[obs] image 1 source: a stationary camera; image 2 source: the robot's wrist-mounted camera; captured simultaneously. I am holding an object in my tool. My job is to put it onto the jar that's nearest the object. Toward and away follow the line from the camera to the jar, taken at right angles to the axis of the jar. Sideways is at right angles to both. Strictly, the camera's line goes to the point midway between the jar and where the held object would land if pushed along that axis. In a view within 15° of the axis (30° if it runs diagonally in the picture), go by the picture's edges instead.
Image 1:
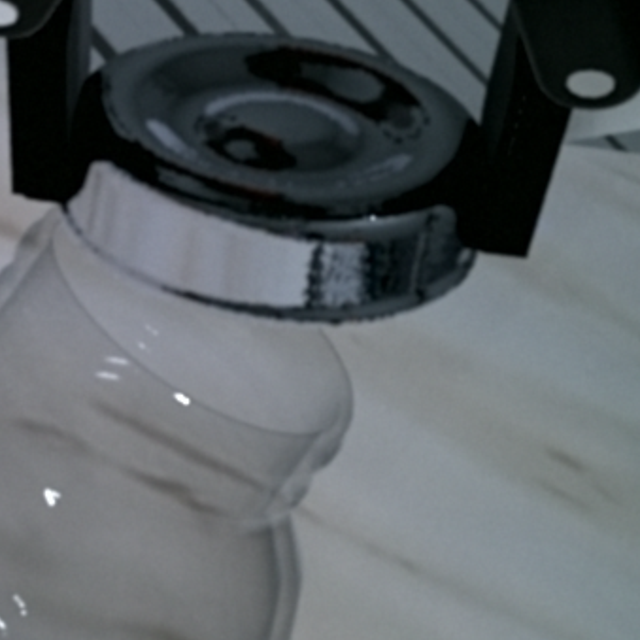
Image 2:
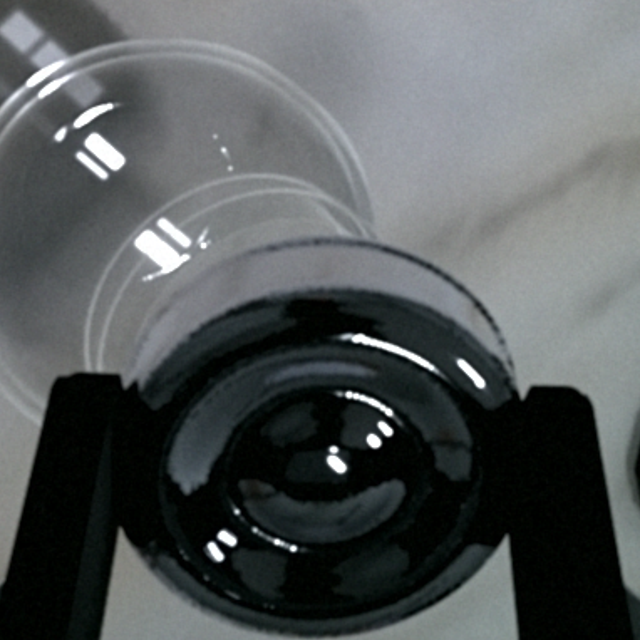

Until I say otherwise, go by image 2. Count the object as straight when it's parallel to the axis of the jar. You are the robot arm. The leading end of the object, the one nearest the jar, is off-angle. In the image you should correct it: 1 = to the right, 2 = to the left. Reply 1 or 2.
2
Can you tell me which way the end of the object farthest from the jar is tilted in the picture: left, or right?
Left
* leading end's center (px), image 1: [267, 219]
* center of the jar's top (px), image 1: [201, 314]
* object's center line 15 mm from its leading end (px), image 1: [283, 111]
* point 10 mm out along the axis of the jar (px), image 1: [244, 255]
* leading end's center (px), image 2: [322, 412]
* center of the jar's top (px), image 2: [275, 358]
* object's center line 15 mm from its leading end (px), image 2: [324, 486]
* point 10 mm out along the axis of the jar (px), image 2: [305, 390]
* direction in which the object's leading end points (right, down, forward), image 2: [-0.10, -0.33, 0.94]
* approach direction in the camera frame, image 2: [-0.52, -0.27, 0.81]
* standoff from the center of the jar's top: 15.9 mm
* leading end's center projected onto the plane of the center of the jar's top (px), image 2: [274, 358]
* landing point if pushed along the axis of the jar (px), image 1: [200, 313]
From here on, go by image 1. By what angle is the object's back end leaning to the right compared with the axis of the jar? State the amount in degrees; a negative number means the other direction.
-23.9
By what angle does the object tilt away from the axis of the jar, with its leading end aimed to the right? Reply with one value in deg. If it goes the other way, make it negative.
23.9
